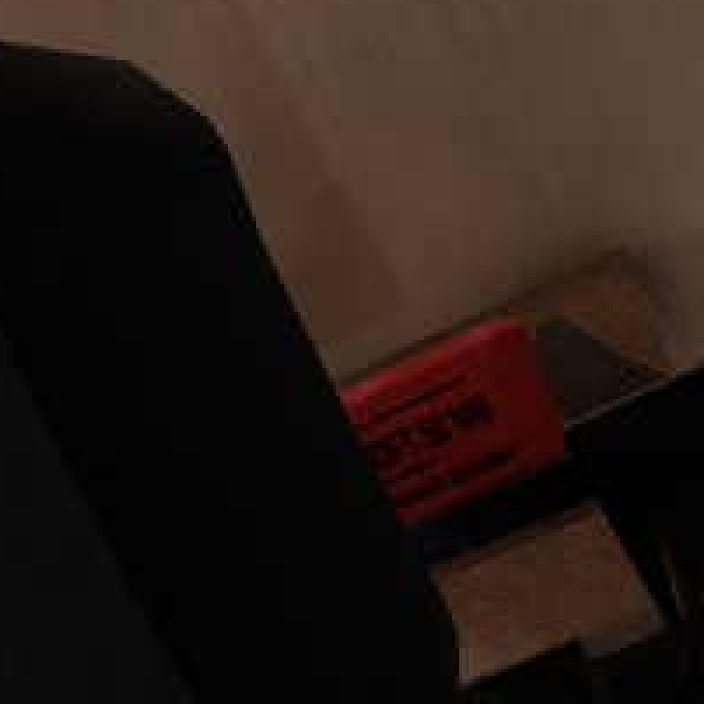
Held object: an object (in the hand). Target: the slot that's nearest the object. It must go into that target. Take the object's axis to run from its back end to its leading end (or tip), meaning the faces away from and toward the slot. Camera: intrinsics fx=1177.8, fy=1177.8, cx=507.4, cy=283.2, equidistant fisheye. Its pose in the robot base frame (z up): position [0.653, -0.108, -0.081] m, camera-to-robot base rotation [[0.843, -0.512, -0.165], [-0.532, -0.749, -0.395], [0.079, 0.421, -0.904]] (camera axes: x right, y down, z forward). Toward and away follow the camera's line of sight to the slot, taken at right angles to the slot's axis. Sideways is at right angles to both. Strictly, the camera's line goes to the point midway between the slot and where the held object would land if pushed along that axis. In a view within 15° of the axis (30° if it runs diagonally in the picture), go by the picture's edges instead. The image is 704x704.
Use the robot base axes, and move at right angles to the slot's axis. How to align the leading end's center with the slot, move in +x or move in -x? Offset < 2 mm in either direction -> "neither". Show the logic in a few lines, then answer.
Move right ≈ -0.3 mm, along [0.95, -0.11, -0.27]
Move away from the camera ≈ 0.1 mm, along [-0.27, 0.03, -0.96]
x: -0.3 × 0.95 + 0.1 × -0.27 = -0.3 mm
So: neither
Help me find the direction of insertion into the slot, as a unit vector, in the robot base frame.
[-0.12, -0.99, 0.00]
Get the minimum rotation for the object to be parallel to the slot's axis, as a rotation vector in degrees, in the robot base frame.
[5, -1, -1]
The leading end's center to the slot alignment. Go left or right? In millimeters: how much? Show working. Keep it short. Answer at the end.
Leading end at (448, 490), slot at (468, 526)
Gap along the axis ≈ 7.4 mm
Pushed straight in, it lands at (470, 526)
Its miss has a component of 1.9 px right
Scale that way ≈ 6.68 px/mm
Offset = 1.9 / 6.68 = 0.3 mm
So: 0.3 mm left
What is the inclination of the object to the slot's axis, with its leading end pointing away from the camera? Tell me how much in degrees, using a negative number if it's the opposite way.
-5
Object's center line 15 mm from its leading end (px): (398, 409)
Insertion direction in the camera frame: [0.43, 0.80, 0.41]
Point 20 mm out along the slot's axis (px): (405, 426)
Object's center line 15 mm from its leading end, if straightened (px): (399, 413)
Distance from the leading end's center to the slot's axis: 0.3 mm
